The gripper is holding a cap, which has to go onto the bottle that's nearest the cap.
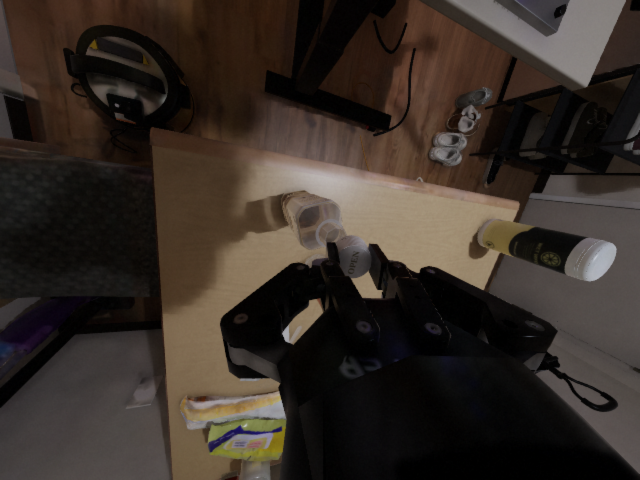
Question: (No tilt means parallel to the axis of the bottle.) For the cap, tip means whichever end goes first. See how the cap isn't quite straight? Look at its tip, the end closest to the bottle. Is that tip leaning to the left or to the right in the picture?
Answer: Right
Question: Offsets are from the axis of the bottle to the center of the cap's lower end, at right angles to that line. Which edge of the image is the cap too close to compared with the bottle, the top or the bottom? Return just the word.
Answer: bottom
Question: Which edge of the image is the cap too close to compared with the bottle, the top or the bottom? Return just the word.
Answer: bottom
